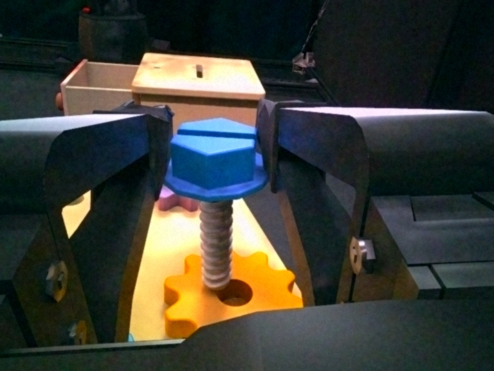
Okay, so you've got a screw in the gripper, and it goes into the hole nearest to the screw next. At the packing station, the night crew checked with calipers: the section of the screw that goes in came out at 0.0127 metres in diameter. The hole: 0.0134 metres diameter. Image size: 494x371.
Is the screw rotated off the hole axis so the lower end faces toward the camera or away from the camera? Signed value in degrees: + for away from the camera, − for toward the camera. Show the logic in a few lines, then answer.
If it were straight, the screw would be seen about 46° from end-on
It's seen about 46° from end-on
Its top leans 46 - 46 = 0°
Final answer: 0

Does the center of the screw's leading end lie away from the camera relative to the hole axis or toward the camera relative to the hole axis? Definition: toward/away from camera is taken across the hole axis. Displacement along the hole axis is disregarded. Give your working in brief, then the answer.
Lower end at (216, 279), hole at (234, 292)
Gap along the axis ≈ 3.2 mm
Pushed straight in, it lands at (216, 285)
Its miss has a component of 4.6 px away from the camera
Scale that way ≈ 1.96 px/mm
Offset = 4.6 / 1.96 = 2.3 mm
Final answer: away

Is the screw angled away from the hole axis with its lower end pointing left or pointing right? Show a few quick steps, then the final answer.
Lower end at (216, 279)
50 mm back along its center line: (215, 161)
If it were straight, that would be at (226, 161)
The difference has a component of 11.5 px left
At about 3.22 px/mm, that's 11.5 / 3.22 = 3.6 mm
Its top leans asin(3.6 / 50) = 4° that way, so its lower end points right
Final answer: right
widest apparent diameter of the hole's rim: 36 px
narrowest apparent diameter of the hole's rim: 27 px
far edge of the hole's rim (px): (235, 279)
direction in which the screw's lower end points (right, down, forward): [-0.03, 0.86, 0.51]
